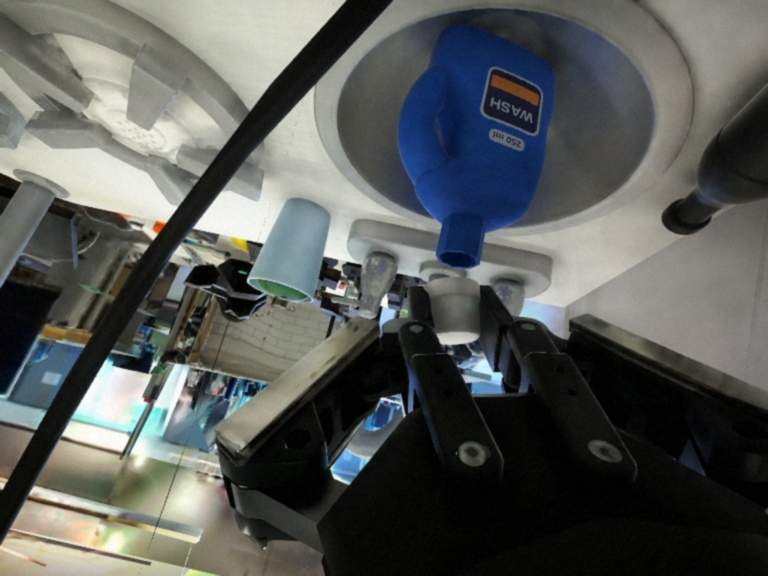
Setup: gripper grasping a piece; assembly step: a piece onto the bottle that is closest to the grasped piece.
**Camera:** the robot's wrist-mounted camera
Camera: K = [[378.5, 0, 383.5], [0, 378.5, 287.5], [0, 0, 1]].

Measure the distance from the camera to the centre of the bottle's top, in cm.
17.6 cm
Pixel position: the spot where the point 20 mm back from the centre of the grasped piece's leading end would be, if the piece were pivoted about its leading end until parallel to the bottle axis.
(442, 331)
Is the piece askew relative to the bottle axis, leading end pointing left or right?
left
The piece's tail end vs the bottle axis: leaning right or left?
right
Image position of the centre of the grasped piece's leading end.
(450, 288)
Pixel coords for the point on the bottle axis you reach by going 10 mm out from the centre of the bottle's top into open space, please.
(453, 280)
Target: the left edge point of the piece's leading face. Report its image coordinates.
(421, 289)
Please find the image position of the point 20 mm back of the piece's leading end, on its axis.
(453, 331)
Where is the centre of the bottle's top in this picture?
(457, 260)
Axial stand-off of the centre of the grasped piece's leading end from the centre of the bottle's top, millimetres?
14.2 mm
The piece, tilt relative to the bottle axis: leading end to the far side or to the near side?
far side
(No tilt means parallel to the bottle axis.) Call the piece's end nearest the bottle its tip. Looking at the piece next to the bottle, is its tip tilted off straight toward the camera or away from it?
Its tip is tilted off away from the camera.
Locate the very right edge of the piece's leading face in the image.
(479, 287)
